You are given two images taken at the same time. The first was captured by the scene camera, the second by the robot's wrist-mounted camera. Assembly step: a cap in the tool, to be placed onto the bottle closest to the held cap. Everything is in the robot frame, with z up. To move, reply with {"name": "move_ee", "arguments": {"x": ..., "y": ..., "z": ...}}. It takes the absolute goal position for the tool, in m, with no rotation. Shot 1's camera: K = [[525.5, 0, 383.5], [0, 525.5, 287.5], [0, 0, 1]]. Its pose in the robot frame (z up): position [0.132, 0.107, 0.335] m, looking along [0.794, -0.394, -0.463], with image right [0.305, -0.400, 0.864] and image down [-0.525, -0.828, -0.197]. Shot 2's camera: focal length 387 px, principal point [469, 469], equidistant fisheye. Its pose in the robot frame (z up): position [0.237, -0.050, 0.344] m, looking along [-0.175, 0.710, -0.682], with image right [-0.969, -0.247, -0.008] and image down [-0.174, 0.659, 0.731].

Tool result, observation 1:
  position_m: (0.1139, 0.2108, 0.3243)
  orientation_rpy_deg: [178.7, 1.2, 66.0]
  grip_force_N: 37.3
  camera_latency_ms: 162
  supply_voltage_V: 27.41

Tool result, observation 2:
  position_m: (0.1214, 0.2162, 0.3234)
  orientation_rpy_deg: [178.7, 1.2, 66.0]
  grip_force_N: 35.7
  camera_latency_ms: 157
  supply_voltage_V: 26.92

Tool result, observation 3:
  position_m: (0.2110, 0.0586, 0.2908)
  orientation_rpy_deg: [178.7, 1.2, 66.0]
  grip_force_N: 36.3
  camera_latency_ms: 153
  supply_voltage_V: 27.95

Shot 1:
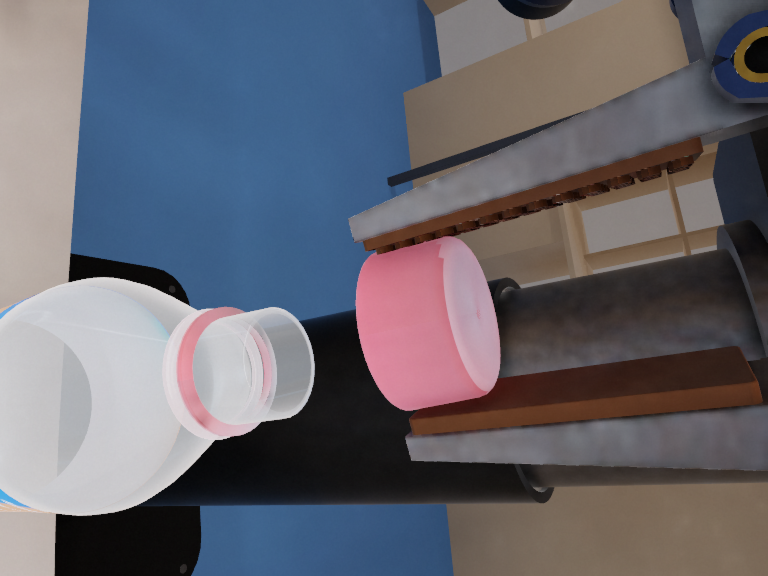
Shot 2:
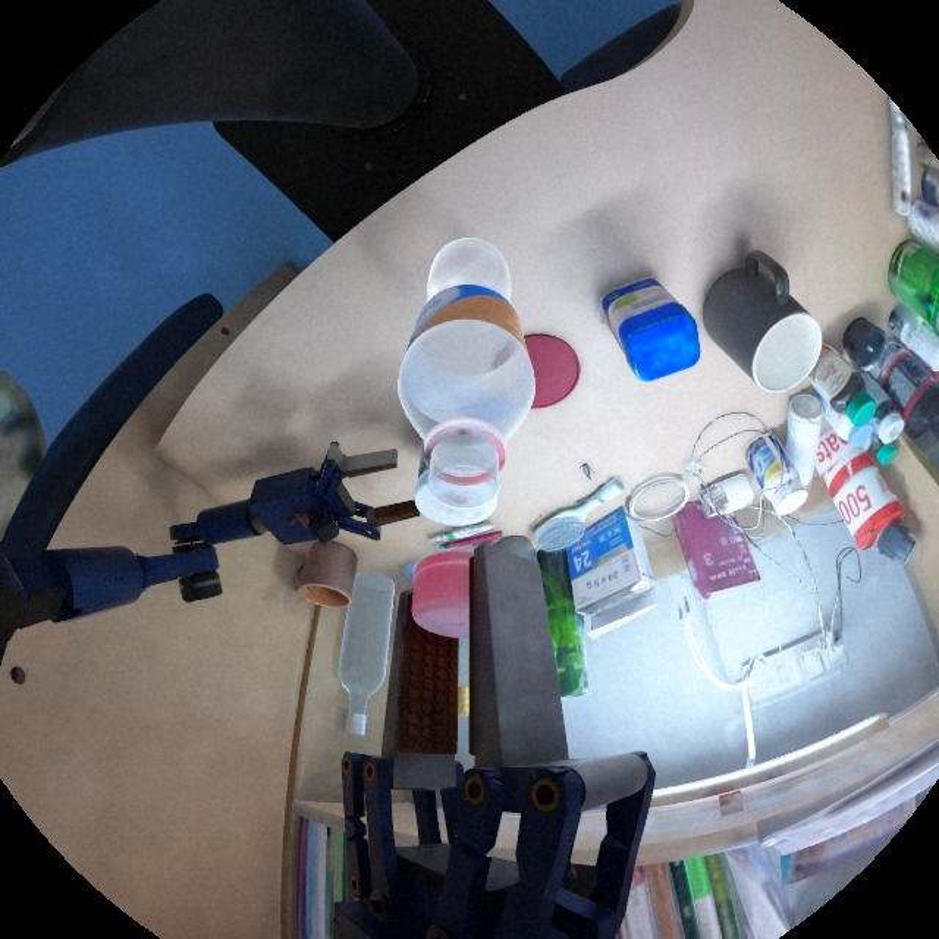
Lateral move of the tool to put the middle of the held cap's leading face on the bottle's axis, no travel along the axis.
{"name": "move_ee", "arguments": {"x": 0.2128, "y": 0.0545, "z": 0.2908}}
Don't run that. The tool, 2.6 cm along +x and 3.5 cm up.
{"name": "move_ee", "arguments": {"x": 0.2370, "y": 0.0586, "z": 0.3258}}
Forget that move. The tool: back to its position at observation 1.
{"name": "move_ee", "arguments": {"x": 0.1139, "y": 0.2108, "z": 0.3243}}
